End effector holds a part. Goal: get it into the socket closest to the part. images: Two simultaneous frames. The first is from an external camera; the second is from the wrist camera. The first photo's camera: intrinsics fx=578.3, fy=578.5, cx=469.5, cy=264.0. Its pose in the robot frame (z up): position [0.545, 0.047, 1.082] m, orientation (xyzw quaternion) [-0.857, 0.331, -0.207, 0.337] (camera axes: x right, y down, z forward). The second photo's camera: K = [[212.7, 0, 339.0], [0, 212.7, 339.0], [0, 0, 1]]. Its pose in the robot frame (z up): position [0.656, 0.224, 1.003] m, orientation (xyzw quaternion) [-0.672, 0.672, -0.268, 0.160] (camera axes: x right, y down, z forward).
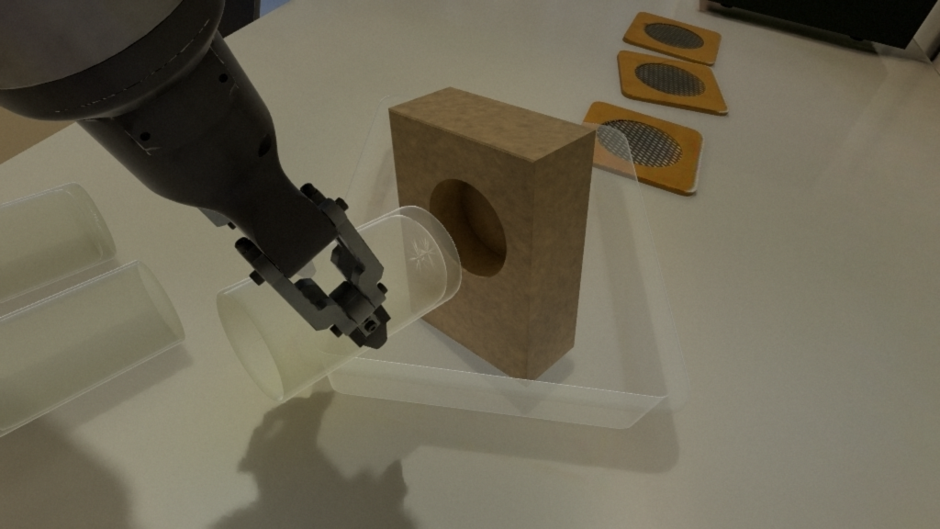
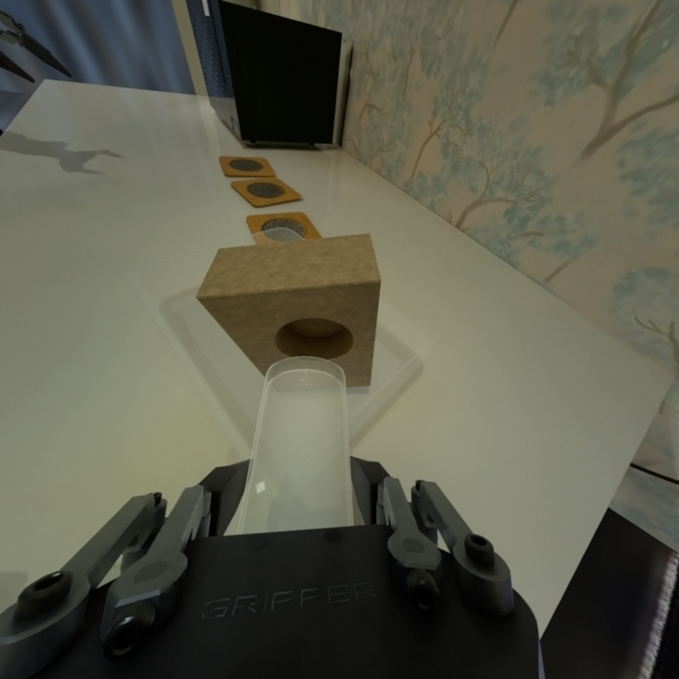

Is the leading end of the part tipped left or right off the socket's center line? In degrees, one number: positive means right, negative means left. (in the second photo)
0.7

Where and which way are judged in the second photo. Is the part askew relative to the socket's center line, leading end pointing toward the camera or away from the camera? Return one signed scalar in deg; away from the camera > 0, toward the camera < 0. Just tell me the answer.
0.6

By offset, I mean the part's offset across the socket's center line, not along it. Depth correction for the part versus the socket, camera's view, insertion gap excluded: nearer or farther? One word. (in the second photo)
nearer

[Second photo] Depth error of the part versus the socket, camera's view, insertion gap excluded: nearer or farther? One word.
farther

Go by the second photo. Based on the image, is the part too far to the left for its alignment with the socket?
Yes
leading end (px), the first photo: x=428, y=251
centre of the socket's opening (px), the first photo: x=465, y=229
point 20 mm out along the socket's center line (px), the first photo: x=442, y=243
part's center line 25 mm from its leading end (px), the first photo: x=396, y=268
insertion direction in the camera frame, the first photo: [0.70, -0.43, 0.58]
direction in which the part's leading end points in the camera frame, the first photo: [0.70, -0.41, 0.58]
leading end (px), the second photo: x=306, y=374
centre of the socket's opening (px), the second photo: x=315, y=343
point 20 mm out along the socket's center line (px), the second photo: x=314, y=364
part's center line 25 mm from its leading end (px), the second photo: x=305, y=404
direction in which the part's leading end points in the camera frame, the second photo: [-0.04, -0.81, 0.58]
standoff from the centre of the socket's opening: 24.9 mm
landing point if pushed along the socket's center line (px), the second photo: x=308, y=348
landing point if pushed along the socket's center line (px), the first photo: x=457, y=235

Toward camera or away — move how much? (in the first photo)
10.3 mm toward the camera.

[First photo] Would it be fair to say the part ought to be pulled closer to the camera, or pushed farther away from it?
pulled
